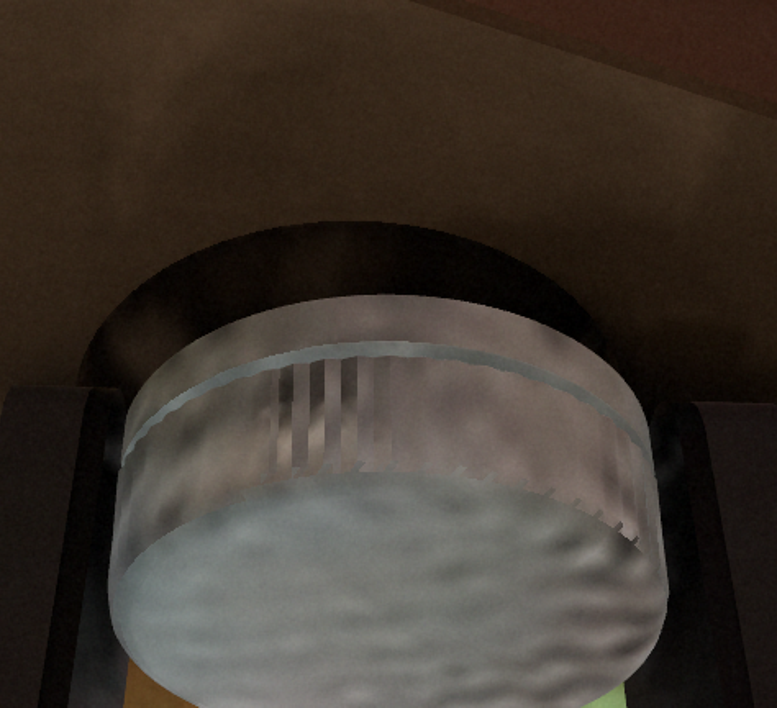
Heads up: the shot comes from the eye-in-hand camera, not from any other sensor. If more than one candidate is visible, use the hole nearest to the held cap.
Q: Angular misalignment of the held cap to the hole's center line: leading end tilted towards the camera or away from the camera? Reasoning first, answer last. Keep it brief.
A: Leading end at (382,461)
10 mm back along its center line: (382,590)
If it were straight, that would be at (385,581)
The difference has a component of 9.7 px away from the camera
At about 9.16 px/mm, that's 9.7 / 9.16 = 1.1 mm
Its rear end leans asin(1.1 / 10) = 6° that way, so its leading end points towards the camera
So: Towards

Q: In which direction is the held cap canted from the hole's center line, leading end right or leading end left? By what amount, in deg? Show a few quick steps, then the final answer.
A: Leading end at (382,461)
10 mm back along its center line: (382,590)
If it were straight, that would be at (385,581)
The difference has a component of 2.5 px left
At about 15.68 px/mm, that's 2.5 / 15.68 = 0.2 mm
Its rear end leans asin(0.2 / 10) = 1° that way, so its leading end points right
So: 1° right

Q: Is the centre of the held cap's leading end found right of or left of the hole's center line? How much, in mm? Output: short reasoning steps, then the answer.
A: Leading end at (382,461), hole at (346,428)
Gap along the axis ≈ 3.5 mm
Pushed straight in, it lands at (380,422)
Its miss has a component of 34.8 px right
Scale that way ≈ 14.27 px/mm
Offset = 34.8 / 14.27 = 2.4 mm
So: 2.4 mm right

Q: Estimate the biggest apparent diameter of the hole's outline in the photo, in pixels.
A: 549

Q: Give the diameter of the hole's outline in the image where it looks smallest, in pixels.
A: 365

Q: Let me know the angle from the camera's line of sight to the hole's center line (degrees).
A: 49

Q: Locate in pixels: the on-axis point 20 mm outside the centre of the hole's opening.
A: (348,674)

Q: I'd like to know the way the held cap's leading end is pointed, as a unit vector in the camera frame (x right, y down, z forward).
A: [0.04, -0.79, 0.62]

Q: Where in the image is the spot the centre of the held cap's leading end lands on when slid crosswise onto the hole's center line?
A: (346,466)
